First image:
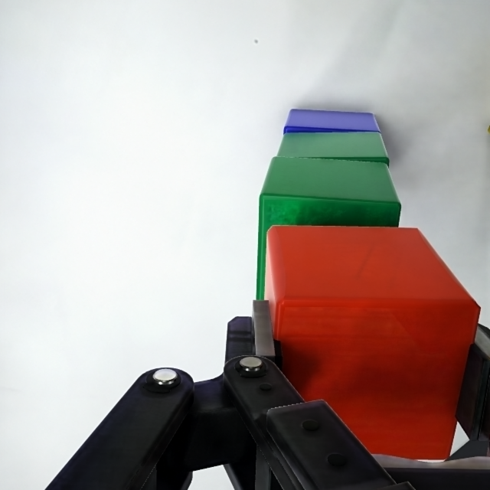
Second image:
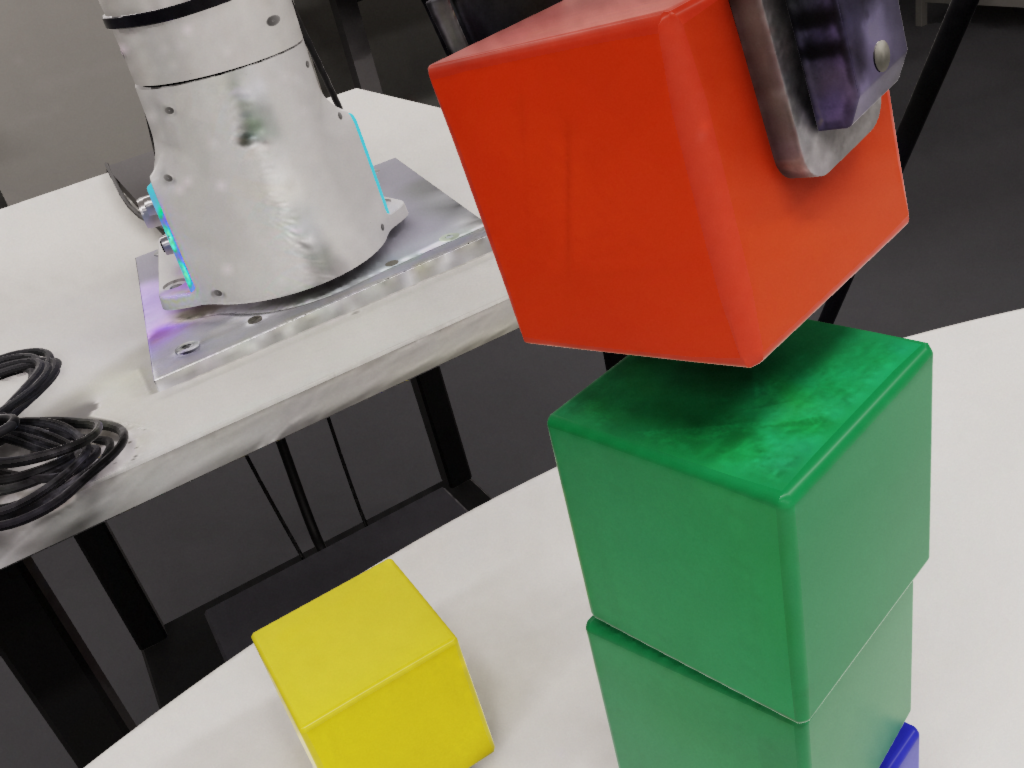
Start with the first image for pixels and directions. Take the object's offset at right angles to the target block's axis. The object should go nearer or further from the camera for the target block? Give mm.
Nearer, 3.5 mm.

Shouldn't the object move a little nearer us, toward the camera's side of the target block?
Yes

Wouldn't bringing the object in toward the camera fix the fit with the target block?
Yes

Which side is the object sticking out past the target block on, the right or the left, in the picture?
right

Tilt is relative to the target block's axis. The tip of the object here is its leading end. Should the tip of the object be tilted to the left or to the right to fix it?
The tip should be tilted to the right.

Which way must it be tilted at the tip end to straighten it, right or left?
right
